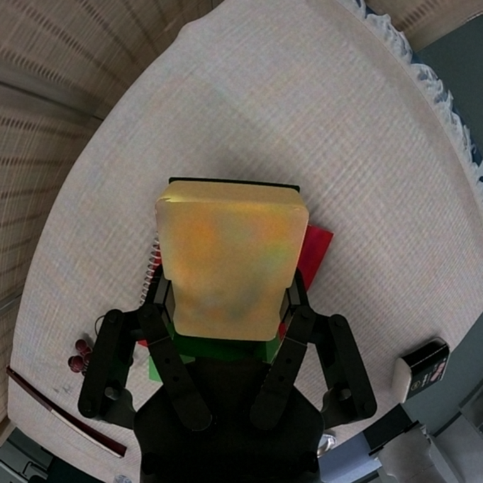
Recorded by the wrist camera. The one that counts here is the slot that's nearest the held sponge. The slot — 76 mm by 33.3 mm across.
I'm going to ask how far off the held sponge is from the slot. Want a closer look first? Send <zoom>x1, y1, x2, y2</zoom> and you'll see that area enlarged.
<zoom>140, 130, 420, 410</zoom>
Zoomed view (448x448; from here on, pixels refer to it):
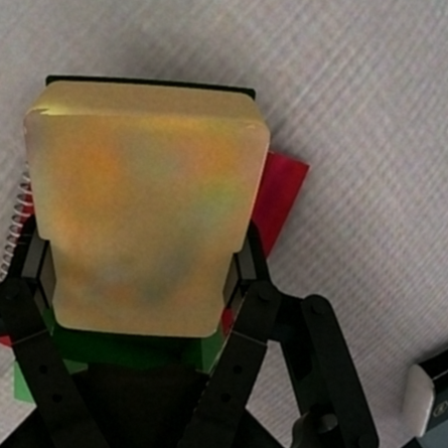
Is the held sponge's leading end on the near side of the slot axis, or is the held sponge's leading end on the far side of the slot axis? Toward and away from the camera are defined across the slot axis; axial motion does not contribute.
far side
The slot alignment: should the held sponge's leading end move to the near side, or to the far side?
near side
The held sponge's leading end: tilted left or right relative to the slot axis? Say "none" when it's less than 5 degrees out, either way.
right
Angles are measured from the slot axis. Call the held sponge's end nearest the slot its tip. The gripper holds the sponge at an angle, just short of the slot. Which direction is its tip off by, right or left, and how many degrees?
Right, 13.3 degrees
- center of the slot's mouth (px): (129, 342)
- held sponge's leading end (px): (137, 309)
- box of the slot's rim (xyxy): [46, 298, 204, 382]
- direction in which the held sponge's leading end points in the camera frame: [-0.07, 0.83, 0.56]
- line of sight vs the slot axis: 33.3 degrees
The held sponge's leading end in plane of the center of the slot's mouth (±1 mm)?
no
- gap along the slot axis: 13 mm
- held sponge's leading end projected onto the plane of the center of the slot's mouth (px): (130, 323)
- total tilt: 14.0 degrees
